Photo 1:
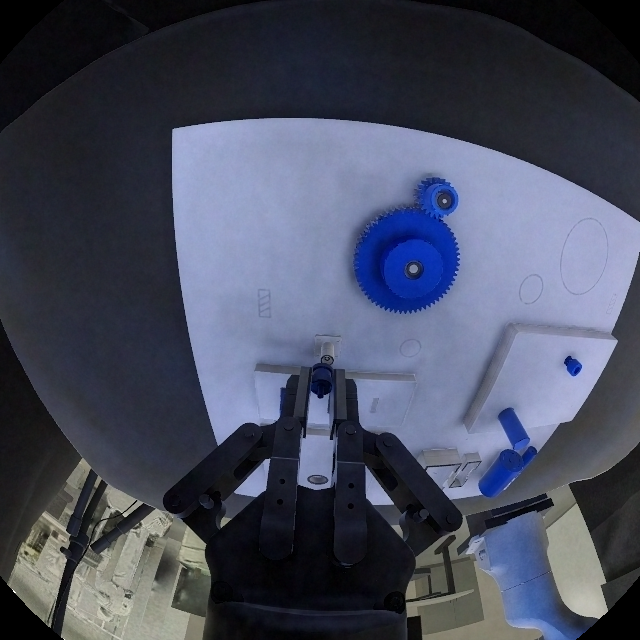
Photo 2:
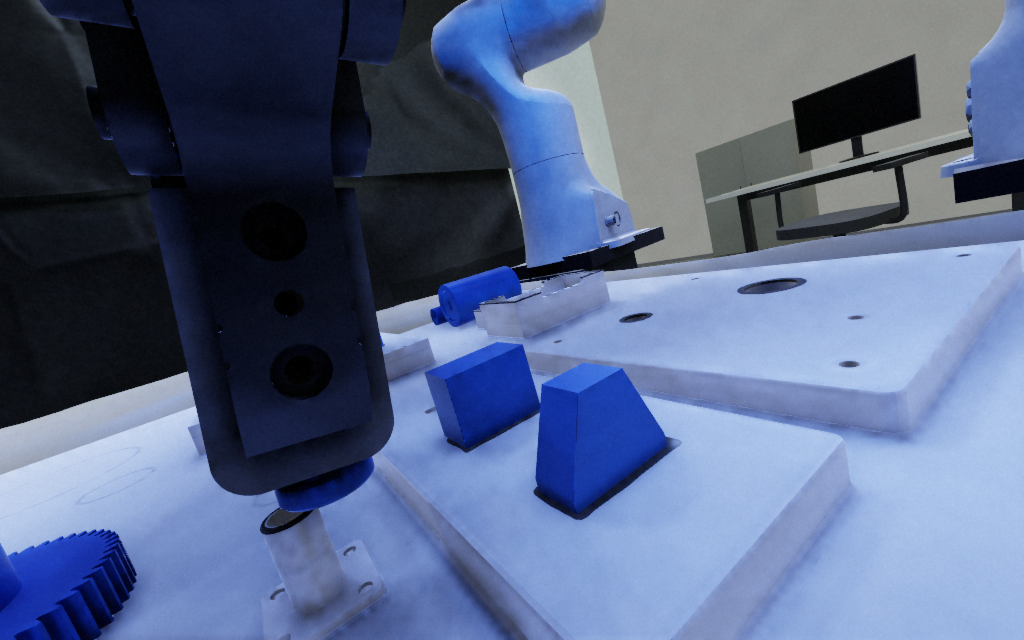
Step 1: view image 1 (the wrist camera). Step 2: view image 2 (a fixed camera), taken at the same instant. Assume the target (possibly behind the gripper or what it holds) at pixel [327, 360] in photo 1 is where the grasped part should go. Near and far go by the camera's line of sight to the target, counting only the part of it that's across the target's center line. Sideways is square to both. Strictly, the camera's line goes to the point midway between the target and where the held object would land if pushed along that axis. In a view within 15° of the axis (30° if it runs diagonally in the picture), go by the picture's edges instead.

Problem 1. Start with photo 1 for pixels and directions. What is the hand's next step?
Swing the grasped part's tail end 3° toward the camera, pivoting on its leading end. Move the grasped part 2.8 mm right and 6.7 mm toward the camera. Then guide it straight on.
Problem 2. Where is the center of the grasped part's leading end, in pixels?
[322, 370]
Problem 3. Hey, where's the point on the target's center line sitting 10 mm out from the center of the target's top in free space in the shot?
[326, 370]
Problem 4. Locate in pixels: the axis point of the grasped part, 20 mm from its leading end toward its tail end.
[320, 393]
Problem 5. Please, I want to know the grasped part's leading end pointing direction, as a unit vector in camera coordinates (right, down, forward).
[0.05, -0.52, 0.85]
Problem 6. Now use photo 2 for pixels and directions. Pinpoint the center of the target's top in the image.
[288, 512]
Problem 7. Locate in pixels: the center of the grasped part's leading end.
[329, 485]
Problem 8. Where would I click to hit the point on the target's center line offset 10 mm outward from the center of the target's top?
[265, 457]
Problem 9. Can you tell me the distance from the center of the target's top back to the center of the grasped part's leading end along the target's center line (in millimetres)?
2.0 mm
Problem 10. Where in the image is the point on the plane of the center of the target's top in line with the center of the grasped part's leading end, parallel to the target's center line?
[333, 496]
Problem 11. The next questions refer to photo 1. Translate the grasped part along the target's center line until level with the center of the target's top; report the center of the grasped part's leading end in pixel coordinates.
[322, 368]
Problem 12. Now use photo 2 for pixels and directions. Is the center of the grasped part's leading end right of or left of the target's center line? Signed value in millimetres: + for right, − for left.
6.7
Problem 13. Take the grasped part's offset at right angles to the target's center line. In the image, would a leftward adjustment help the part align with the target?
Yes
